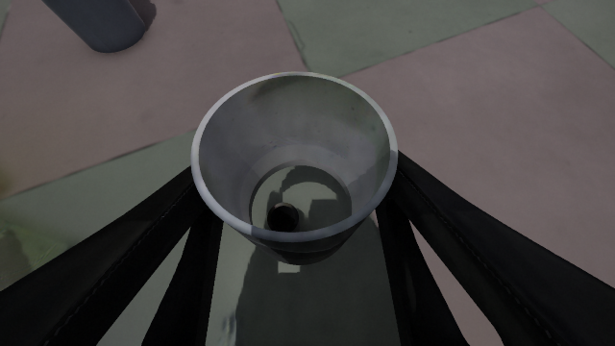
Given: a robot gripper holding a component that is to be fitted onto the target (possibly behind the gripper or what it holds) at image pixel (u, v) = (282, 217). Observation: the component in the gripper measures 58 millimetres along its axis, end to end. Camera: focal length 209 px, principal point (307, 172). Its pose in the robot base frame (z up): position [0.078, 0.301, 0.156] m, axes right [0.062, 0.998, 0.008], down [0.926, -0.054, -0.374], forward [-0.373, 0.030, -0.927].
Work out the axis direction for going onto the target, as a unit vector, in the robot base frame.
[0.00, 0.00, -1.00]
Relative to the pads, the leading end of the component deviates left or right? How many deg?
0 degrees
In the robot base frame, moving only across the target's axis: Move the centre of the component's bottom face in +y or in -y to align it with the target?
-y
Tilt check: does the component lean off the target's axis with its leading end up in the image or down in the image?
down
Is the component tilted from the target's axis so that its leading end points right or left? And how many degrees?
0 degrees
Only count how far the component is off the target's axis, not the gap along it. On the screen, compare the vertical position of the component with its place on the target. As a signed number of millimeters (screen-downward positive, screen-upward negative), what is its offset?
-2.6 mm
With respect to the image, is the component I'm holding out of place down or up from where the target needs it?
up
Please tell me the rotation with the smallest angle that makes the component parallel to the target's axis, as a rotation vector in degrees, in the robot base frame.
[0, 6, 0]
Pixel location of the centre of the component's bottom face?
(300, 207)
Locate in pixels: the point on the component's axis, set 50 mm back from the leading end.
(296, 153)
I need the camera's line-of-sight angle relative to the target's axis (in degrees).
12 degrees
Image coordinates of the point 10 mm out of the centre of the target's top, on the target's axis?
(280, 214)
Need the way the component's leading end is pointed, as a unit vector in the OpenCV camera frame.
[0.00, 0.47, 0.88]
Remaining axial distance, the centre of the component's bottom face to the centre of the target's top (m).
Can't tell exactly when looking along the axis: probably 0.0050 to 0.0180 m. A look from the side would settle it.
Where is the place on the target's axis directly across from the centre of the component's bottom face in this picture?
(280, 212)
